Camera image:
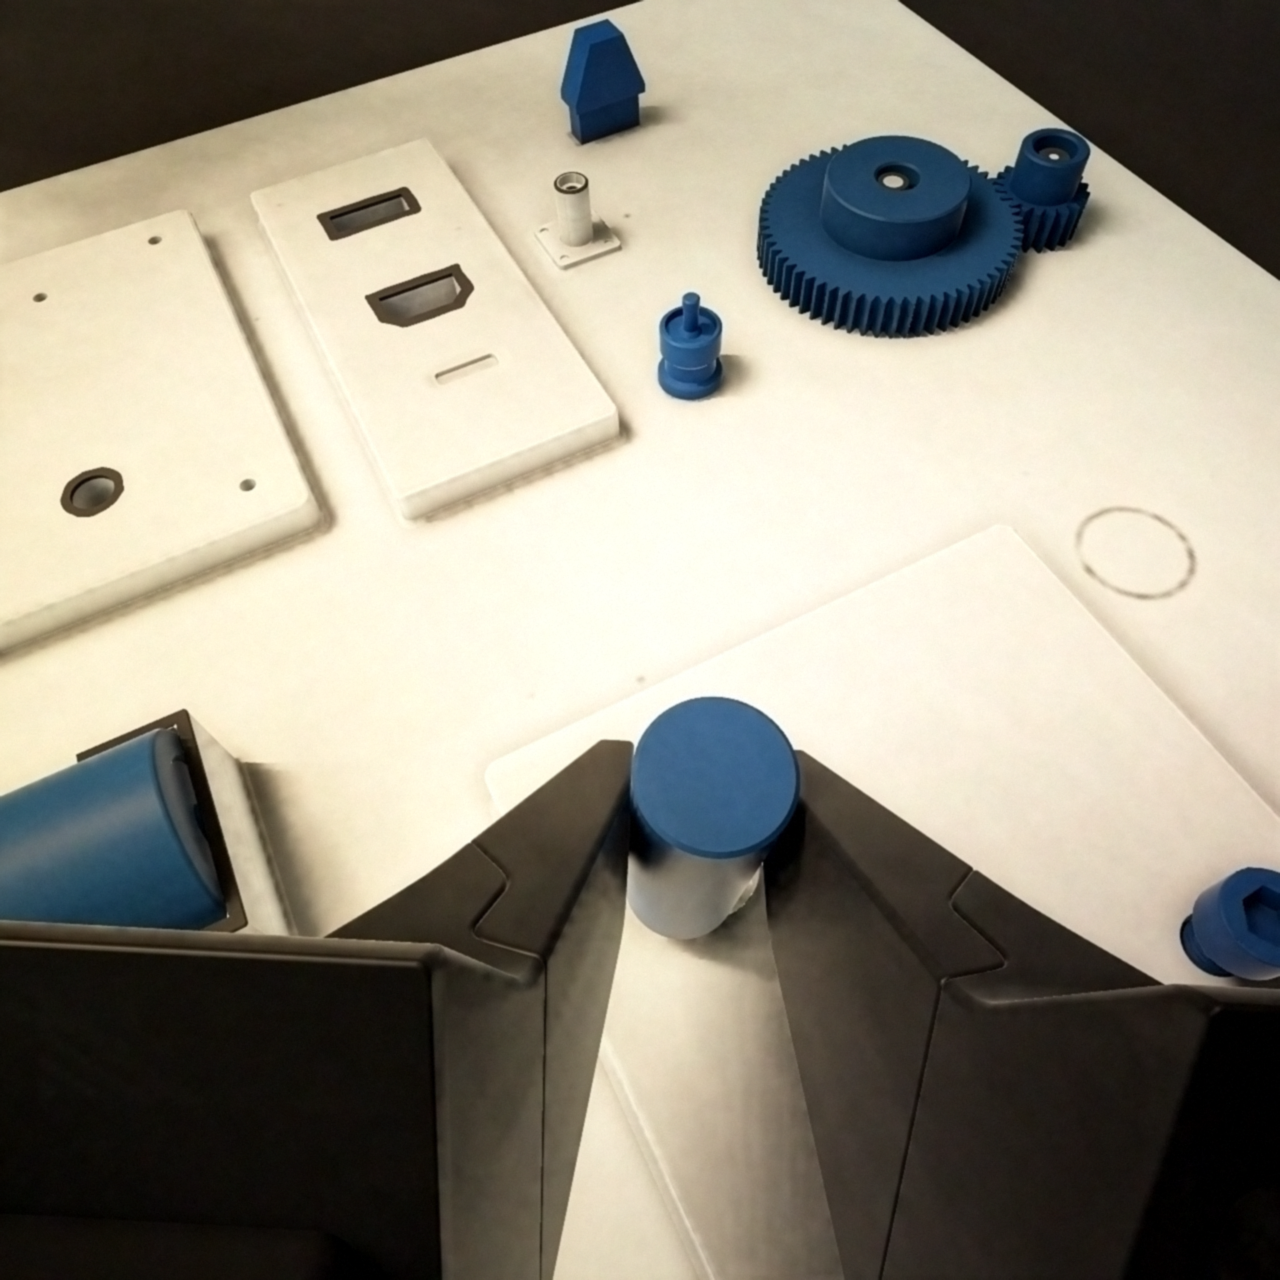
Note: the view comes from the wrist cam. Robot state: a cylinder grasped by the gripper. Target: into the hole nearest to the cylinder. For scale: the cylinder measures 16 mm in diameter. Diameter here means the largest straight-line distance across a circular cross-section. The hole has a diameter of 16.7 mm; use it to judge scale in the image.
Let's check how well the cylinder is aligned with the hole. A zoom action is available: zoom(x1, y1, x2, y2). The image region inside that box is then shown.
zoom(520, 730, 910, 1120)
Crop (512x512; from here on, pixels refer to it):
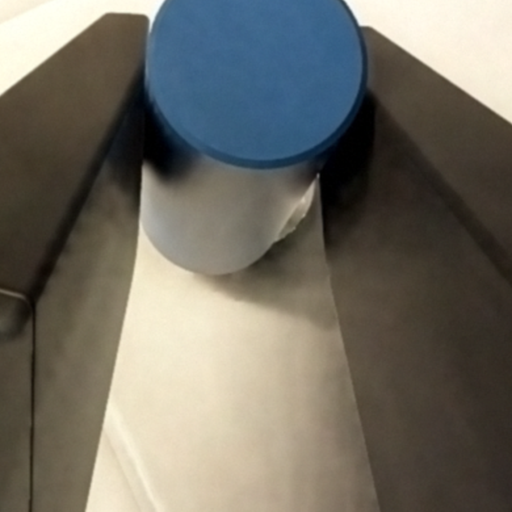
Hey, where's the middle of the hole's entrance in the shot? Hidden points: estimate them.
[240, 175]
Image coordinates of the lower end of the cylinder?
[210, 198]
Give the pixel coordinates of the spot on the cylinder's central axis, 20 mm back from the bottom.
[225, 153]
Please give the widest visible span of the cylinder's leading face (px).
152
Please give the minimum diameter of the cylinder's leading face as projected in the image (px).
146
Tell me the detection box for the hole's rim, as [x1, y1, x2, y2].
[168, 106, 313, 248]
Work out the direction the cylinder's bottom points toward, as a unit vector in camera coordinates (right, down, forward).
[-0.03, 0.44, 0.90]
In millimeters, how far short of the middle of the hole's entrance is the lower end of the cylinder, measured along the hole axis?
7.5 mm
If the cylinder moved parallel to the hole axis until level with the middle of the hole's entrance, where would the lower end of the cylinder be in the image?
[210, 218]
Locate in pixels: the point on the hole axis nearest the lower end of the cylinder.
[242, 153]
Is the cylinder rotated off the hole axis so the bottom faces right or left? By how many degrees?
4° left
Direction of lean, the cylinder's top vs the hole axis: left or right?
Right
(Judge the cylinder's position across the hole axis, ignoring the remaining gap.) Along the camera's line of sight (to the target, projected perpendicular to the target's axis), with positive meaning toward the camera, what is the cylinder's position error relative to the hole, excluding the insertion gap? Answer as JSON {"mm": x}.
{"mm": 5.1}
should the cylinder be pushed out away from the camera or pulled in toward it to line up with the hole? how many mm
pushed out away from the camera, 5.1 mm
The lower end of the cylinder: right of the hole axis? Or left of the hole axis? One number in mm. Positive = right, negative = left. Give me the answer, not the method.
-3.2
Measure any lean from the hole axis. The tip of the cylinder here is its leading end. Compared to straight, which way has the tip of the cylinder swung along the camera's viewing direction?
Away from the camera
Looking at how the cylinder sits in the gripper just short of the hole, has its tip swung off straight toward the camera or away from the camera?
Its tip has swung 5° away from the camera.
